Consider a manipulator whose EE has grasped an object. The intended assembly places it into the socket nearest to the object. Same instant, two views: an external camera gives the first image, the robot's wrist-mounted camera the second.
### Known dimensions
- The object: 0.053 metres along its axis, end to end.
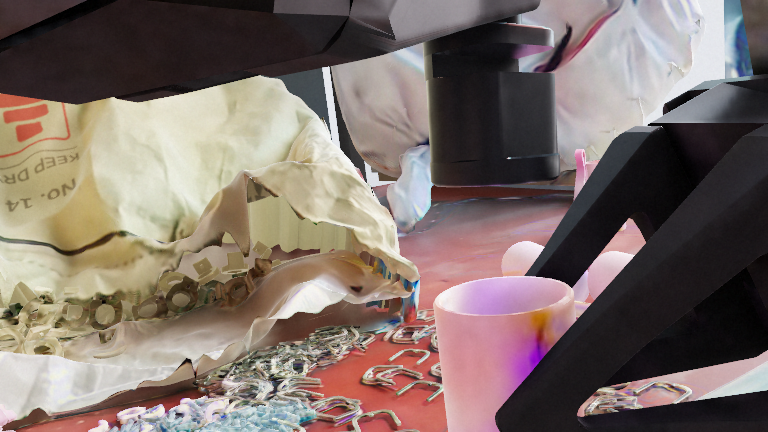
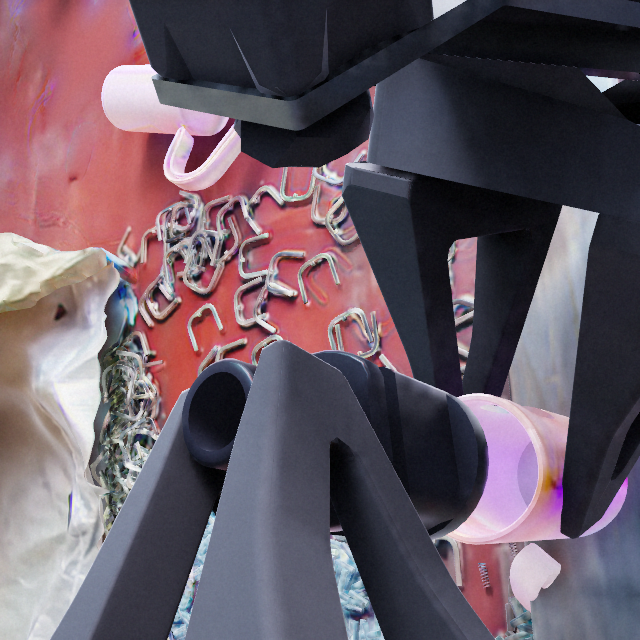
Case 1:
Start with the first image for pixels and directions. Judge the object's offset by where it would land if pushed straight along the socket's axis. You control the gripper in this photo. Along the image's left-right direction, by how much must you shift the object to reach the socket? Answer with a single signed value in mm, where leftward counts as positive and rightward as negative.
+0.9 mm
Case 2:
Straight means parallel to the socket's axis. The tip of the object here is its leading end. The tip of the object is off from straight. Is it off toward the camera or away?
toward
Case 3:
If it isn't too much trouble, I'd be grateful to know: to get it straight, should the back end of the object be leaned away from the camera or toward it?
Toward
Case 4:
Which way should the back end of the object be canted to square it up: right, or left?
It should be canted left.
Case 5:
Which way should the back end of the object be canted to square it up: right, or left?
It should be canted left.
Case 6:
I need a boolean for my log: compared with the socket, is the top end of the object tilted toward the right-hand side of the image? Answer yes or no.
yes
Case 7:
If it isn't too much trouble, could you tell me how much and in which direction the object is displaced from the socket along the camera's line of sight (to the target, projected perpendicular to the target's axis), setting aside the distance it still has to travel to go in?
2.1 mm toward the camera
